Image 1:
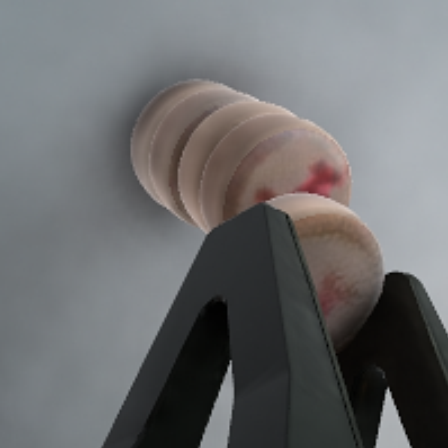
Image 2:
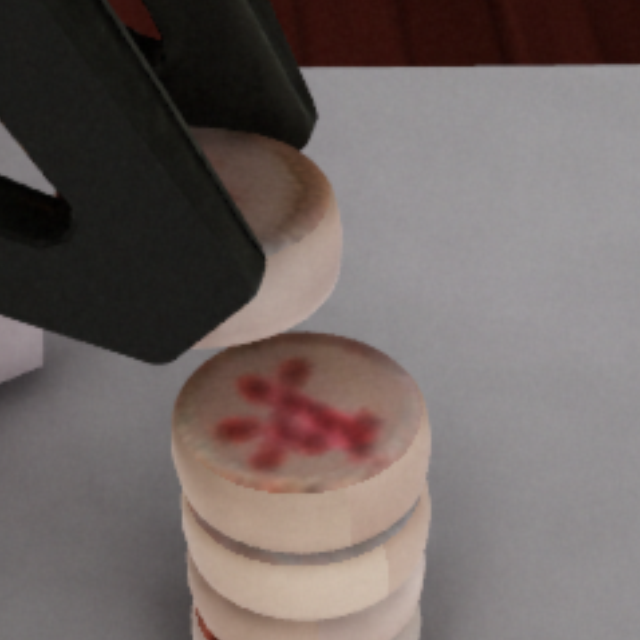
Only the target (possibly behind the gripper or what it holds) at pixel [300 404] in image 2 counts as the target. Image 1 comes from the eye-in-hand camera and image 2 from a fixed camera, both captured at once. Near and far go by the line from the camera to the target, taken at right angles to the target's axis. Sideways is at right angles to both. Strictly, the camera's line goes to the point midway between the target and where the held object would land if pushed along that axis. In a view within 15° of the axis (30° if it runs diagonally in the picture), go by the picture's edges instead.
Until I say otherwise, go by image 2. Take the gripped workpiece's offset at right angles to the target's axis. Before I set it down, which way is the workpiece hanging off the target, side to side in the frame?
Left
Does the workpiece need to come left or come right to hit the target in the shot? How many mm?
Right, 8 mm
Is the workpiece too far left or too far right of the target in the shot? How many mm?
Left, 8 mm
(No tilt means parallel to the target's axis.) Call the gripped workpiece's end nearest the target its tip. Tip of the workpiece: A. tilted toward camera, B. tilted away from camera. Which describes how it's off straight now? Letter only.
A
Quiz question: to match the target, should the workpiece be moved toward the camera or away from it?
Toward it
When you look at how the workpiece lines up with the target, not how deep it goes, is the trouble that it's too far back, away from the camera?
Yes
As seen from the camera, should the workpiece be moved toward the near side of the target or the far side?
near
